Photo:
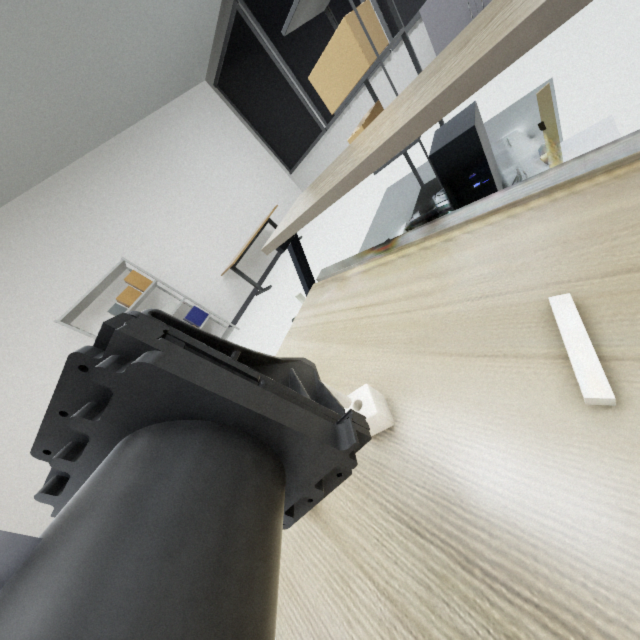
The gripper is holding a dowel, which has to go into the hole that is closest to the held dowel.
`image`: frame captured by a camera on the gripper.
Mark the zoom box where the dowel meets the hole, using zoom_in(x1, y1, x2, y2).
zoom_in(300, 360, 400, 460)
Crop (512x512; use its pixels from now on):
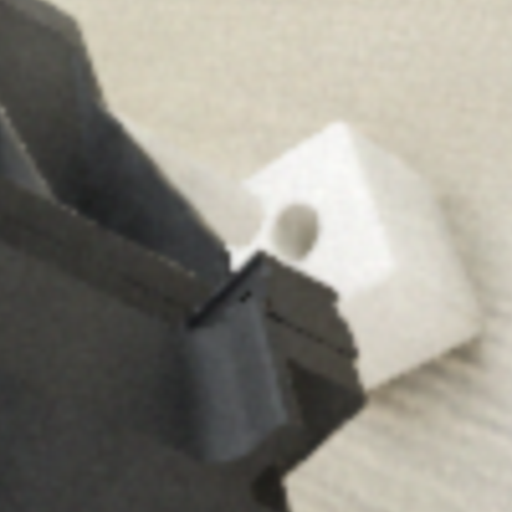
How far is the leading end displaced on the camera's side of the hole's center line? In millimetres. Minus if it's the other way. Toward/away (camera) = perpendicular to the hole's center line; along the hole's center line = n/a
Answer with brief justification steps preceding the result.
Leading end at (247, 223), hole at (293, 230)
Gap along the axis ≈ 13.5 mm
Pushed straight in, it lands at (298, 253)
Its miss has a component of 14.5 px closer to the camera
Scale that way ≈ 4.77 px/mm
Offset = 14.5 / 4.77 = 3.0 mm
Answer: 3.0
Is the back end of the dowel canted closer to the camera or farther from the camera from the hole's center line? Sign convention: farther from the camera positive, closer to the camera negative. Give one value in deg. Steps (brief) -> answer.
Leading end at (247, 223)
10 mm back along its center line: (198, 194)
If it were straight, that would be at (207, 199)
The difference has a component of 11.3 px farther from the camera
At about 4.59 px/mm, that's 11.3 / 4.59 = 2.5 mm
Its back end leans asin(2.5 / 10) = 14° that way, so its leading end points closer to the camera
Answer: 14
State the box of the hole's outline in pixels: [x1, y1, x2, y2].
[268, 199, 318, 261]
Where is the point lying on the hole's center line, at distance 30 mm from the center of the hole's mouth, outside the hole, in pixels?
(176, 160)
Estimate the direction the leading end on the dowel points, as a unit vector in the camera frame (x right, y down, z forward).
[0.80, 0.54, 0.26]
